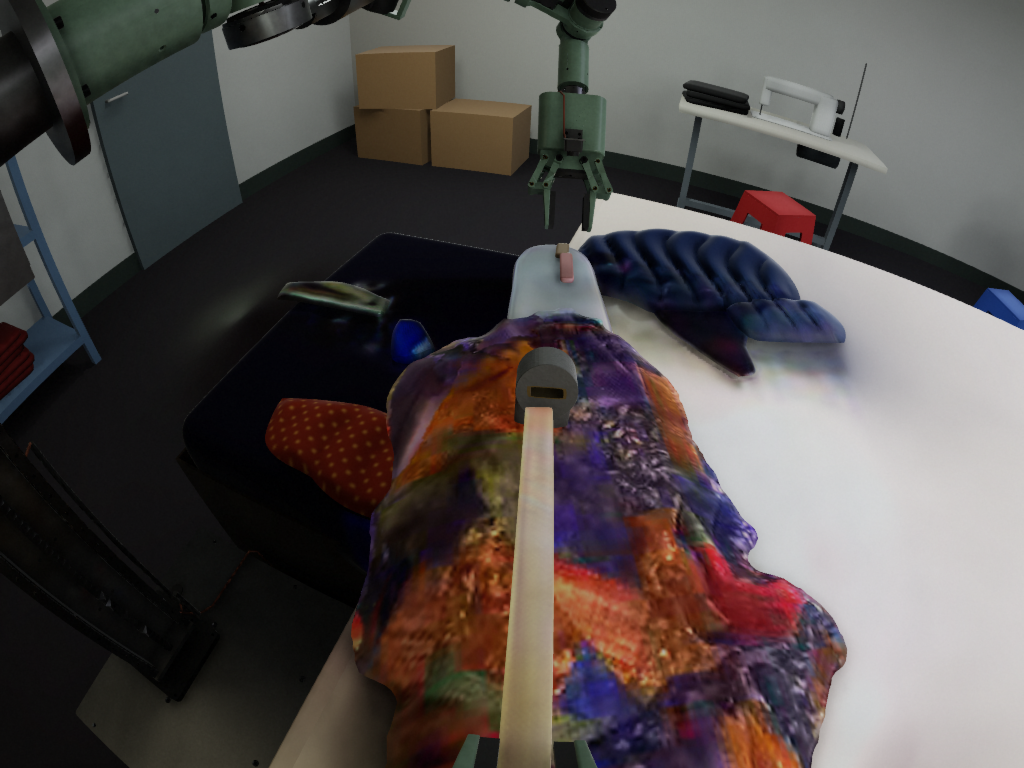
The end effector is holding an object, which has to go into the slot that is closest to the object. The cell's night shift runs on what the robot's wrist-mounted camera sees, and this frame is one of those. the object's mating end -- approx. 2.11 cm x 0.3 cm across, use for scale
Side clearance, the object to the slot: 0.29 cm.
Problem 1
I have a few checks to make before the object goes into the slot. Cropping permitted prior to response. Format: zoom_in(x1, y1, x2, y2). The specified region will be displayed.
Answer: zoom_in(480, 360, 580, 460)
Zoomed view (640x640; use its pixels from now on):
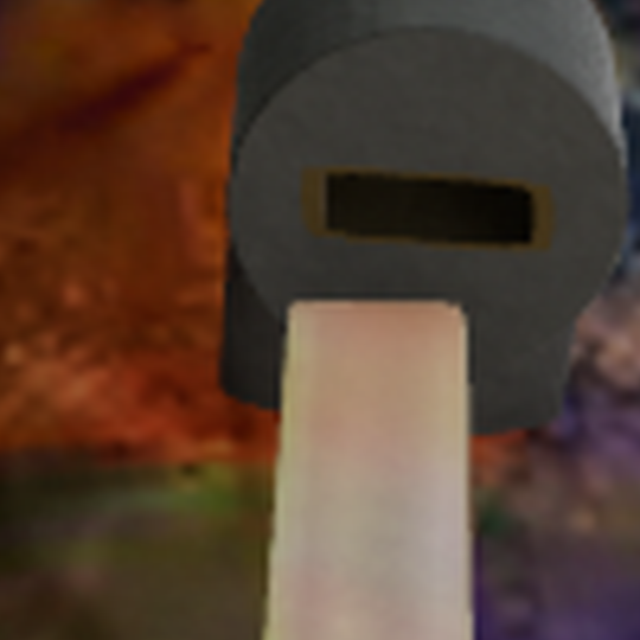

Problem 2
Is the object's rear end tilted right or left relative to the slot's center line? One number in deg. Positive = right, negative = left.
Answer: -1

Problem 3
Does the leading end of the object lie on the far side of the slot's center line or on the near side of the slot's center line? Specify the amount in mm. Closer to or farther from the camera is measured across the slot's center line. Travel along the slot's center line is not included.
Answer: 1 mm to the far side

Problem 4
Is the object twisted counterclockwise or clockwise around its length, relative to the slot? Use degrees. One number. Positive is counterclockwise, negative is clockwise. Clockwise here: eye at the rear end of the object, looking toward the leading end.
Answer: 3
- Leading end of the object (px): (378, 308)
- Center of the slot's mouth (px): (427, 209)
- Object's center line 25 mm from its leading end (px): (375, 426)
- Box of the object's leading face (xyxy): [293, 296, 464, 320]
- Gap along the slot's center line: 21 mm
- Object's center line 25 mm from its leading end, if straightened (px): (377, 424)
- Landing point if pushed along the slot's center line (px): (379, 219)
